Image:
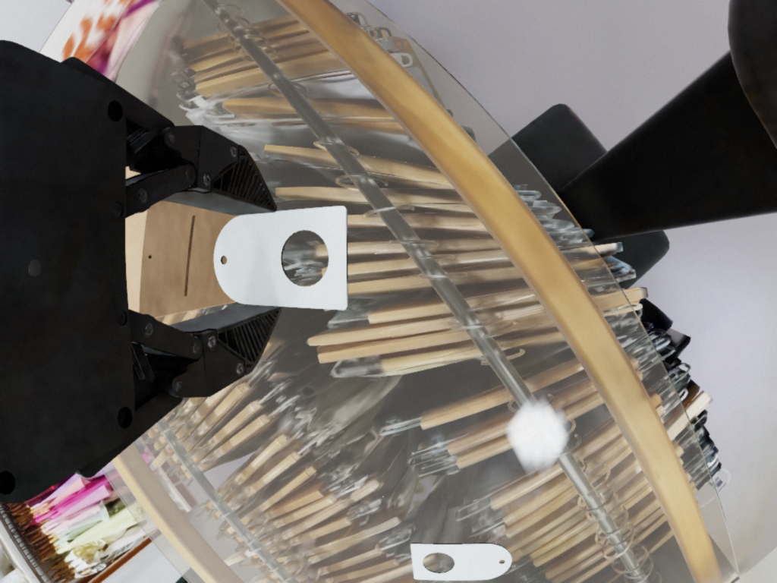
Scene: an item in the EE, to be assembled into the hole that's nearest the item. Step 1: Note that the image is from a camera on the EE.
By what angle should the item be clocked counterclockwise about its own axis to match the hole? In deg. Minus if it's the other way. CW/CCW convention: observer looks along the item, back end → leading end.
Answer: -1
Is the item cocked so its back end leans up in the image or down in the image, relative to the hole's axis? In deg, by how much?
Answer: up, 8°
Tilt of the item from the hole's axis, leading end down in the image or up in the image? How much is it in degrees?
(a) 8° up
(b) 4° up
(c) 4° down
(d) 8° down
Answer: d
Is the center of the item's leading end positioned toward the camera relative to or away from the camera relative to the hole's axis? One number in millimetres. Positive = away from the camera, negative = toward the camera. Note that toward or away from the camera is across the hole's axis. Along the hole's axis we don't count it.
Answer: 0
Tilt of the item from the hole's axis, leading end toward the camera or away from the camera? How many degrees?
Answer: away, 8°
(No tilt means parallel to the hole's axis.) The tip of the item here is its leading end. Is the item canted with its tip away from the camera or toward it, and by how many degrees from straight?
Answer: Tip away from the camera, 8°
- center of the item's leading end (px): (214, 260)
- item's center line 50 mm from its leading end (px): (280, 258)
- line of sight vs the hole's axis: 48°
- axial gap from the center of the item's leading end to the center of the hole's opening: 22 mm
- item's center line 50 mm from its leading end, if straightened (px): (285, 273)
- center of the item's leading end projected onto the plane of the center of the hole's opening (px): (188, 255)
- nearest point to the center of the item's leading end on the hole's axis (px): (214, 260)
